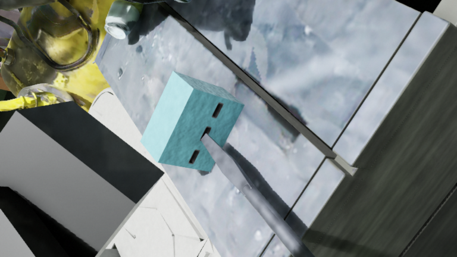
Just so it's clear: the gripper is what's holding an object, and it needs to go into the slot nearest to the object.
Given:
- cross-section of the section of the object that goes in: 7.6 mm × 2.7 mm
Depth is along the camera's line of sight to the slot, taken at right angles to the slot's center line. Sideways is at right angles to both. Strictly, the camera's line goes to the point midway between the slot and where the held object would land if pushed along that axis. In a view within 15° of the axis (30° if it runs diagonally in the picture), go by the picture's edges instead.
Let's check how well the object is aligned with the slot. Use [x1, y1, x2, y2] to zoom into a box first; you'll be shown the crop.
[170, 90, 270, 190]
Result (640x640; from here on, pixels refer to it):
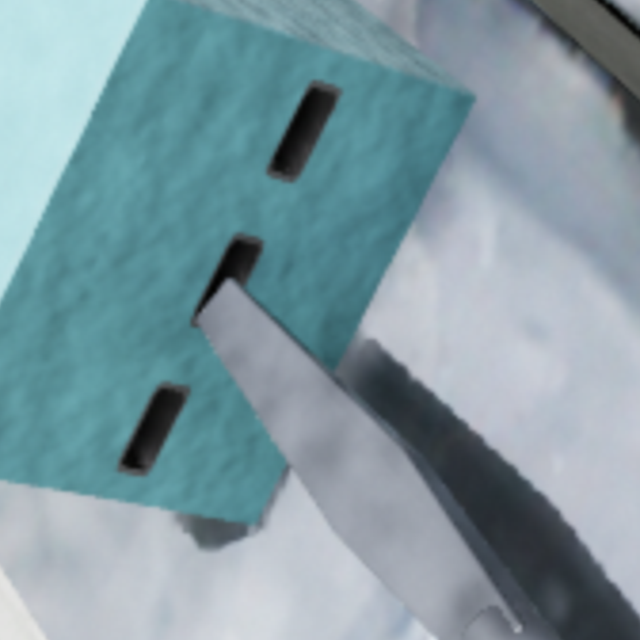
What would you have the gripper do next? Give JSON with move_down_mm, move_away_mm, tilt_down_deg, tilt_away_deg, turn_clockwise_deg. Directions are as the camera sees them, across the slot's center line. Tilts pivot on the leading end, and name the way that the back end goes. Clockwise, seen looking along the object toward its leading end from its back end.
{"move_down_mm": -1.8, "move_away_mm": 2.4, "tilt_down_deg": -4, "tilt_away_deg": 0, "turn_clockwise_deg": -13}
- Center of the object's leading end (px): (214, 298)
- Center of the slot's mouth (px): (227, 282)
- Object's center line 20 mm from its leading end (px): (321, 426)
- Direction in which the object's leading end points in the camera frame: [-0.48, -0.51, 0.71]
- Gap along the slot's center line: 2.9 mm
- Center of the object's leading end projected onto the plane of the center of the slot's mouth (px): (198, 283)
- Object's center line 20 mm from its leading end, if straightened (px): (331, 415)
